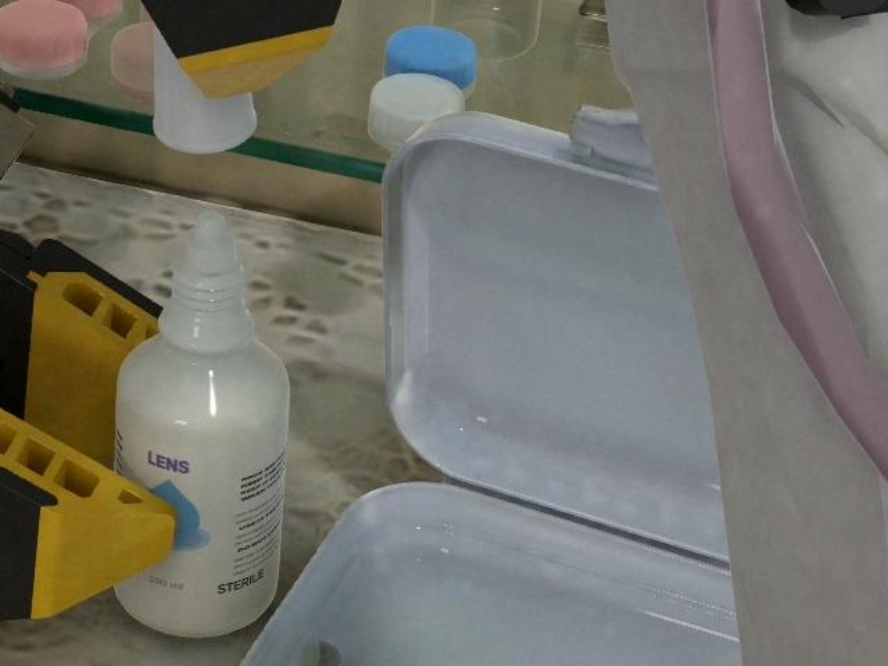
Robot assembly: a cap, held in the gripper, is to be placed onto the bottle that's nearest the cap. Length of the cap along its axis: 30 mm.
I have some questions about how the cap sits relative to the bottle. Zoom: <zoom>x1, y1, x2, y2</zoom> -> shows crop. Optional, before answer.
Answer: <zoom>80, 60, 330, 310</zoom>
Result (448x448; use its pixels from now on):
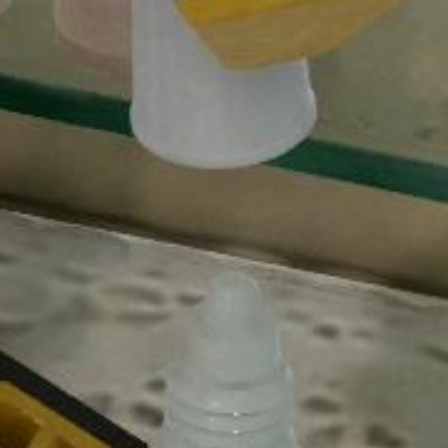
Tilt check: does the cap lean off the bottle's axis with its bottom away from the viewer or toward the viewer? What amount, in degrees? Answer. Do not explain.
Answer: Away, 3 degrees
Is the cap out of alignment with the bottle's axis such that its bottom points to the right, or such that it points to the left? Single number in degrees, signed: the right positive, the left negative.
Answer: 5
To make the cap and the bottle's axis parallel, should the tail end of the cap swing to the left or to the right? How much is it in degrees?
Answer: Right, 5 degrees
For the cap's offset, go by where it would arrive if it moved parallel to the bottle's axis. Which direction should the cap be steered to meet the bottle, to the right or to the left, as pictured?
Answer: It should be steered to the right.
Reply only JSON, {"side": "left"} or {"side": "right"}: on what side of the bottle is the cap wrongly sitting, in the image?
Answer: {"side": "left"}
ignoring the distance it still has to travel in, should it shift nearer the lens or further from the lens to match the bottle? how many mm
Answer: further from the lens, 3.7 mm
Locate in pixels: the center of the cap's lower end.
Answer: [223, 118]
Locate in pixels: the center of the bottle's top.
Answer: [233, 280]
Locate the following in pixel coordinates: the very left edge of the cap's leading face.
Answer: [131, 122]
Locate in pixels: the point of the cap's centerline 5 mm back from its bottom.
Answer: [221, 87]
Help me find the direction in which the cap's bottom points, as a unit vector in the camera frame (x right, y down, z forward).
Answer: [0.02, 0.79, 0.61]
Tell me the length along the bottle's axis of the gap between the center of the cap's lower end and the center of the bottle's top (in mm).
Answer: 27.6 mm
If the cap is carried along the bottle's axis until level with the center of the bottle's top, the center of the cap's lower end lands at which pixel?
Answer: [217, 293]
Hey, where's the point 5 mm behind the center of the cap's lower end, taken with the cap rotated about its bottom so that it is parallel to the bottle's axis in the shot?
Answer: [225, 86]
